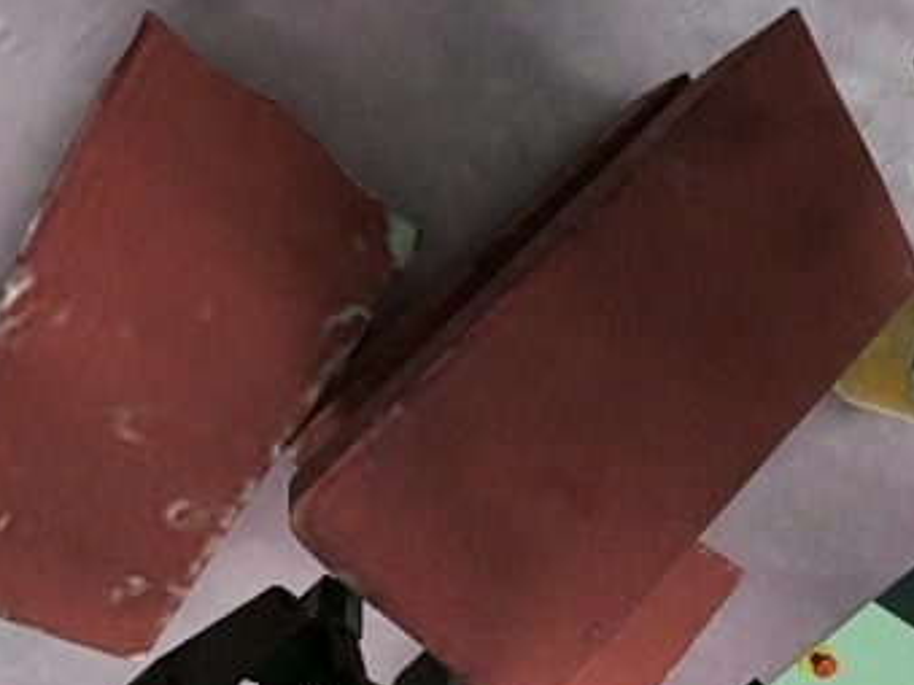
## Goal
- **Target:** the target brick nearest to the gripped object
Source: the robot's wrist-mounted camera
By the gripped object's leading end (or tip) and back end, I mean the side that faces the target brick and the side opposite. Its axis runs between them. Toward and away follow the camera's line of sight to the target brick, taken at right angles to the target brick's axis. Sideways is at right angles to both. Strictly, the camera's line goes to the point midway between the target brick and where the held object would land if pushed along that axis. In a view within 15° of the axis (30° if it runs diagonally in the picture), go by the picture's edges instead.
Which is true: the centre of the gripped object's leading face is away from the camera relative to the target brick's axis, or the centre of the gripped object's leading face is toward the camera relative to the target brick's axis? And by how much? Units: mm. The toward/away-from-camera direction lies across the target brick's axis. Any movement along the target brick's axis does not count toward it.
Away, 5.6 mm
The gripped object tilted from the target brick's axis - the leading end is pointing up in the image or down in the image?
Down
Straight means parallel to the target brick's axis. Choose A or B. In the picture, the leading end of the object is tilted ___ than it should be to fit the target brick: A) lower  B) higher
A
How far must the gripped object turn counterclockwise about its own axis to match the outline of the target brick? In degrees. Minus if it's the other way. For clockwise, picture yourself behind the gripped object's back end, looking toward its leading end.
-1
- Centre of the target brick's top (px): (554, 362)
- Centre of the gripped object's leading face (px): (587, 375)
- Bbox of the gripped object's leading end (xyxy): [277, 74, 820, 663]
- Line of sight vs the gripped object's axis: 29°
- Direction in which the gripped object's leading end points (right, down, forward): [-0.34, -0.17, 0.93]
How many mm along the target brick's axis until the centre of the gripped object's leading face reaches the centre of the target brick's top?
Hard to tell at this size: probably 1 to 29 mm. A closer look would help.
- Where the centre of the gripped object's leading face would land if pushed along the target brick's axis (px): (566, 364)
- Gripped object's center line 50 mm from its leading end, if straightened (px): (644, 403)
